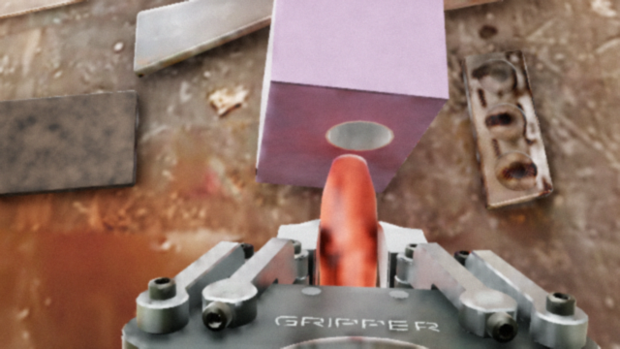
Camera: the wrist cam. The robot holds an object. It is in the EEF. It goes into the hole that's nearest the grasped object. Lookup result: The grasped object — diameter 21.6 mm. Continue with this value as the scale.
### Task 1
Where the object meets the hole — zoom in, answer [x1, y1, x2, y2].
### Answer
[240, 119, 470, 349]
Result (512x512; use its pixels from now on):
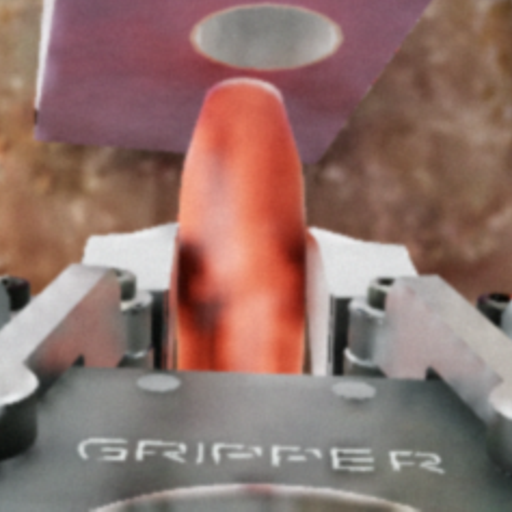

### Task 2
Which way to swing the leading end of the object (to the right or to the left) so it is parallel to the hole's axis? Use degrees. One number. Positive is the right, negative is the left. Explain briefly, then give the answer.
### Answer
Leading end at [243, 99]
30 mm back along its center line: [241, 249]
If it were straight, that would be at [241, 259]
The difference has a component of 0.1 px to the left
At about 5.88 px/mm, that's 0.1 / 5.88 = 0.0 mm
Its rear end leans asin(0.0 / 30) = 0° that way
Answer: 0

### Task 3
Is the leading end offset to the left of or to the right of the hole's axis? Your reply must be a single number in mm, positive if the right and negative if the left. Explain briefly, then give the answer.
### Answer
Leading end at [243, 99], hole at [266, 38]
Gap along the axis ≈ 6.0 mm
Pushed straight in, it lands at [243, 69]
Its miss has a component of 21.9 px to the left
Scale that way ≈ 5.64 px/mm
Offset = 21.9 / 5.64 = 3.9 mm
Answer: -3.9

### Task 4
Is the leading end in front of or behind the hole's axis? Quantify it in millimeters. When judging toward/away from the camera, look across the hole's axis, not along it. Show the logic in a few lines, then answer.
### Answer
Leading end at [243, 99], hole at [266, 38]
Gap along the axis ≈ 6.0 mm
Pushed straight in, it lands at [243, 69]
Its miss has a component of 30.6 px away from the viewer
Scale that way ≈ 2.42 px/mm
Offset = 30.6 / 2.42 = 12.6 mm
Answer: 12.6 mm behind

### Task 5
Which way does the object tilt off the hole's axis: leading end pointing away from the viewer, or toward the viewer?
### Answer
away

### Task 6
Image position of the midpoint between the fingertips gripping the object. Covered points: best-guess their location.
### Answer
[241, 234]

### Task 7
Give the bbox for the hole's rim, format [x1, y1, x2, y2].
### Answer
[195, 6, 337, 68]

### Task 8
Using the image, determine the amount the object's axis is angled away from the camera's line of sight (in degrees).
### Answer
58

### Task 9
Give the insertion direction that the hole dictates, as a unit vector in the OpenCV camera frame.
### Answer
[0.04, -0.92, 0.38]

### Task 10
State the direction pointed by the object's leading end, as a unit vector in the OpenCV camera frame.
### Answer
[0.05, -0.85, 0.52]

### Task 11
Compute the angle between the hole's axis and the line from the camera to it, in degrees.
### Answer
64

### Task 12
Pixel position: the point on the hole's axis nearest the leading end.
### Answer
[265, 70]
